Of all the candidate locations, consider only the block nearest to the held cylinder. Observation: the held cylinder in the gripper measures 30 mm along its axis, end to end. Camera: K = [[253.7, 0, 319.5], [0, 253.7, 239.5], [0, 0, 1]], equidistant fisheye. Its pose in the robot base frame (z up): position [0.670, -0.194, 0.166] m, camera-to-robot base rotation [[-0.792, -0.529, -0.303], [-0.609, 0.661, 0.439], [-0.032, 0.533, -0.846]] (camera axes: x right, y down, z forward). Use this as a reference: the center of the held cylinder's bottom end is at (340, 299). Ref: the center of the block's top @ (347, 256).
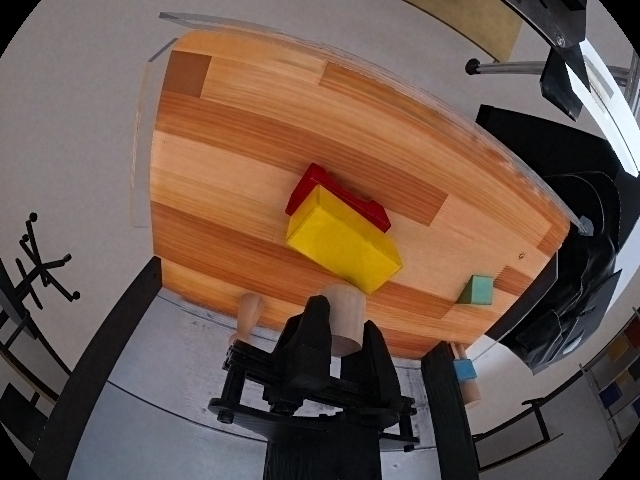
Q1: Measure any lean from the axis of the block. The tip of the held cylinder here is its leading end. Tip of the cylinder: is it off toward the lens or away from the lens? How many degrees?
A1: Toward the lens, 10°
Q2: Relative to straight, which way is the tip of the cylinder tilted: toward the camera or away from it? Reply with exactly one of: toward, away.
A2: toward
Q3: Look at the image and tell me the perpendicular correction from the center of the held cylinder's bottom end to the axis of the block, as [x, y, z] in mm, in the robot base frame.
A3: [15.0, -22.8, 0.0]
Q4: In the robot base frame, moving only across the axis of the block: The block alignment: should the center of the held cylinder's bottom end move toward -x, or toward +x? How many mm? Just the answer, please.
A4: 15 mm +x
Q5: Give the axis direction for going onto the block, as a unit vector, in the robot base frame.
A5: [0.00, 0.00, -1.00]
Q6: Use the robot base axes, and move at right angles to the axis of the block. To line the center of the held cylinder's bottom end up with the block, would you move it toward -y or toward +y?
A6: -y
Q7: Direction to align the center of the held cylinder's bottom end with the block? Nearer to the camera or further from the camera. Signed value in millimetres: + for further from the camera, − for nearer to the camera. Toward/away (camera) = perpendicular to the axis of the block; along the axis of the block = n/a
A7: -27
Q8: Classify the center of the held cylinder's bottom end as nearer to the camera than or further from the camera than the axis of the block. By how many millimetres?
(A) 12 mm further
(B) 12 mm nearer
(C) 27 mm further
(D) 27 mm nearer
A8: C
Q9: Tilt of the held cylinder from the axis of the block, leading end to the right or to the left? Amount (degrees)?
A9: 9° right
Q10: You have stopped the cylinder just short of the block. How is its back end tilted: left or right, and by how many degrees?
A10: Left, 9°
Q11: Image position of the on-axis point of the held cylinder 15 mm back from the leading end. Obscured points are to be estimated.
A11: (337, 321)
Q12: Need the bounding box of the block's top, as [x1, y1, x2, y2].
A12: [283, 203, 404, 296]
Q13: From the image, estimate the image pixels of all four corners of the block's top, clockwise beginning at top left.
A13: (317, 203), (404, 267), (369, 296), (283, 243)
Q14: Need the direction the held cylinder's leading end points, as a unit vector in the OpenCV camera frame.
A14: [0.17, -0.68, 0.72]
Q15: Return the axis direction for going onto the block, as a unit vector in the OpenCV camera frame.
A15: [0.03, -0.53, 0.85]
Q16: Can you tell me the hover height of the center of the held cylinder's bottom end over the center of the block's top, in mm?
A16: 4
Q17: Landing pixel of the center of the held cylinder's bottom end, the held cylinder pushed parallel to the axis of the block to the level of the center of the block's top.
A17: (340, 293)
